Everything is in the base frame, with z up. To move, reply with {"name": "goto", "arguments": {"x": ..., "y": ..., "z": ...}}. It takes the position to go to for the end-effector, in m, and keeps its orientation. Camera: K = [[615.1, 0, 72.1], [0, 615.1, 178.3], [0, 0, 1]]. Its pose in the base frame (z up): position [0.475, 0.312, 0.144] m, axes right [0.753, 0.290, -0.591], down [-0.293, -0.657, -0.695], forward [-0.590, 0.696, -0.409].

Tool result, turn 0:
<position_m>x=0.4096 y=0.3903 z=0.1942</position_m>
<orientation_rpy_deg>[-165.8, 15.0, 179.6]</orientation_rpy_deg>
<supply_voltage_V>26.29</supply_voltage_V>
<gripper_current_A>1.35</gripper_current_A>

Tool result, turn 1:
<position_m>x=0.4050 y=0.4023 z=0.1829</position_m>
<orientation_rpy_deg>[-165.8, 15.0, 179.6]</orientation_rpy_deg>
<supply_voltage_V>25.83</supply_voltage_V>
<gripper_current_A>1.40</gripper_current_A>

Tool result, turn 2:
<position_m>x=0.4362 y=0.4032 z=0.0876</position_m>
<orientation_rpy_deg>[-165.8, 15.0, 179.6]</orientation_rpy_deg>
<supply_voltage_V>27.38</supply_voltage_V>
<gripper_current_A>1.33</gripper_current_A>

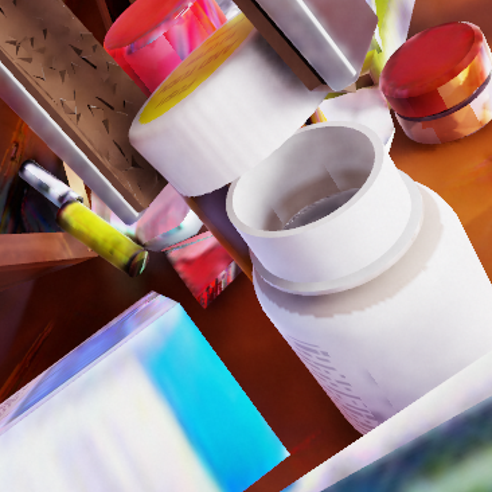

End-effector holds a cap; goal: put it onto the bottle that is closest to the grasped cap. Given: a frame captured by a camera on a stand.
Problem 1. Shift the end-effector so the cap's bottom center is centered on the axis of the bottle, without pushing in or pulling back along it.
{"name": "goto", "arguments": {"x": 0.4381, "y": 0.4029, "z": 0.0876}}
